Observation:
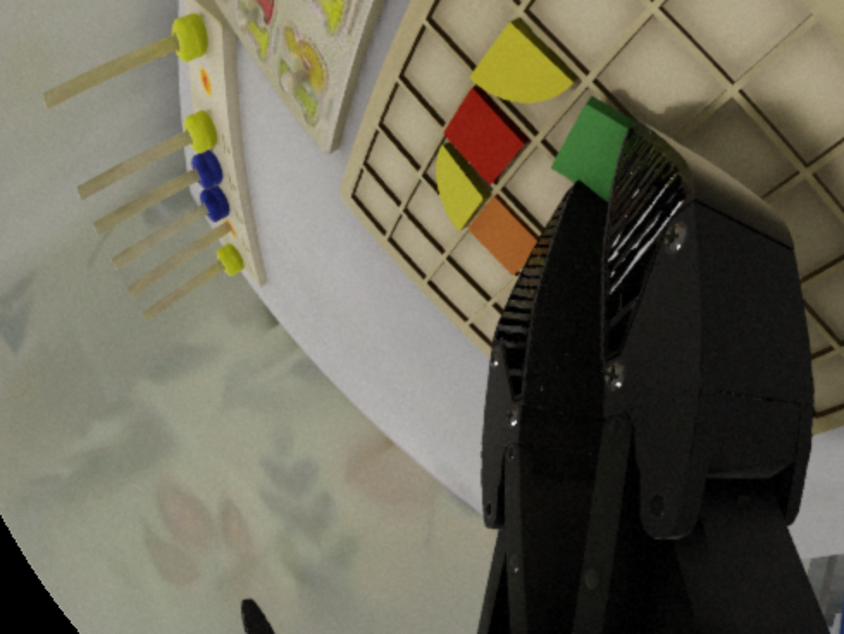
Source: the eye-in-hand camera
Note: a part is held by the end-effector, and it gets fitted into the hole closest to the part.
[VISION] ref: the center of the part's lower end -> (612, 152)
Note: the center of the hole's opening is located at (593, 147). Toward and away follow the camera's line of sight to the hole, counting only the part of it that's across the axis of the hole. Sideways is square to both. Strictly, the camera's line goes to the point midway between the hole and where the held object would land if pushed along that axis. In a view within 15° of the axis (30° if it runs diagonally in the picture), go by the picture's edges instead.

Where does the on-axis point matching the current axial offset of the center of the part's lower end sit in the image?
(584, 155)

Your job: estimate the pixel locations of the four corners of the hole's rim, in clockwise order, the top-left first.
(587, 85), (654, 155), (599, 203), (539, 141)

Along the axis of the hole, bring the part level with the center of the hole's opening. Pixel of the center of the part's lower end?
(620, 144)

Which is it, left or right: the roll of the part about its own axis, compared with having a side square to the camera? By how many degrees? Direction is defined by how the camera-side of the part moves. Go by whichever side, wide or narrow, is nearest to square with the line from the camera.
4° right

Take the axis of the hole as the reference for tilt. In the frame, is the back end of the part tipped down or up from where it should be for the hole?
down

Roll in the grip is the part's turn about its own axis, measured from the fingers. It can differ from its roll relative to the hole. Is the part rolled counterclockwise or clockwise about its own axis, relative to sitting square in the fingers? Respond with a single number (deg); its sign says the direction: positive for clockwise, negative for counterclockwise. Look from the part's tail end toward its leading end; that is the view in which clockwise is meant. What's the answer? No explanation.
-10

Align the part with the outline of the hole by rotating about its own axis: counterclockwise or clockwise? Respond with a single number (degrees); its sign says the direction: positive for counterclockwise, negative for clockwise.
-11

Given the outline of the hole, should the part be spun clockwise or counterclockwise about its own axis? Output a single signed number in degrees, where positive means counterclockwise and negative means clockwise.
-11

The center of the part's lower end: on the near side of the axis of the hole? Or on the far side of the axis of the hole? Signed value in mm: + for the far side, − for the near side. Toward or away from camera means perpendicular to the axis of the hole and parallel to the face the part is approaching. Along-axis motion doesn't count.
-8.2

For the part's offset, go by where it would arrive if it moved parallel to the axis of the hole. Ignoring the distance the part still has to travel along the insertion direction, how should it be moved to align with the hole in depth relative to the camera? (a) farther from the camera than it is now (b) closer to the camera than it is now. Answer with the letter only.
a
